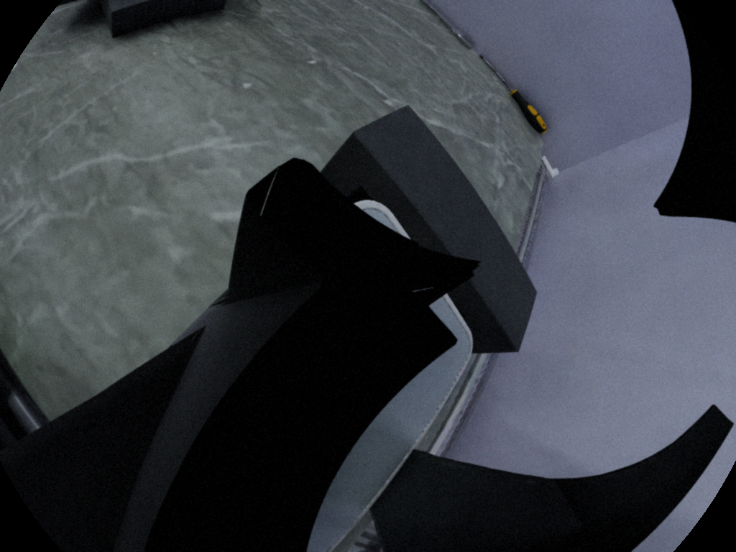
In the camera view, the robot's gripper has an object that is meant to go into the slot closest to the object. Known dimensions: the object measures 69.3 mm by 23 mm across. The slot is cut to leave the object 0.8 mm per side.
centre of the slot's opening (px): (398, 262)
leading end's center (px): (413, 278)
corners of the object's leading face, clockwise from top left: (340, 213), (383, 198), (475, 336), (430, 328)
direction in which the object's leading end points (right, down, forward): [0.58, -0.71, 0.40]
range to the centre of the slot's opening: 11.9 cm
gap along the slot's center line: 15 mm

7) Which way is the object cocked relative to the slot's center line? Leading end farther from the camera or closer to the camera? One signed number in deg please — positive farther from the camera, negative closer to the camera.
-7

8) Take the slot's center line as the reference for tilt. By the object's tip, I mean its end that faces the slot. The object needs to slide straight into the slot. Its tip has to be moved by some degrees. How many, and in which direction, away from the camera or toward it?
7 degrees, away from the camera.

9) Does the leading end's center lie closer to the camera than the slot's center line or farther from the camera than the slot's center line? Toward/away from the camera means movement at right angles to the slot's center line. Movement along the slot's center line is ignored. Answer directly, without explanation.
closer

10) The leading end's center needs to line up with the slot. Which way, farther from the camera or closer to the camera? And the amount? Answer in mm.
farther, 19 mm

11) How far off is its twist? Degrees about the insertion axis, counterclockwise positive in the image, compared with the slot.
-10
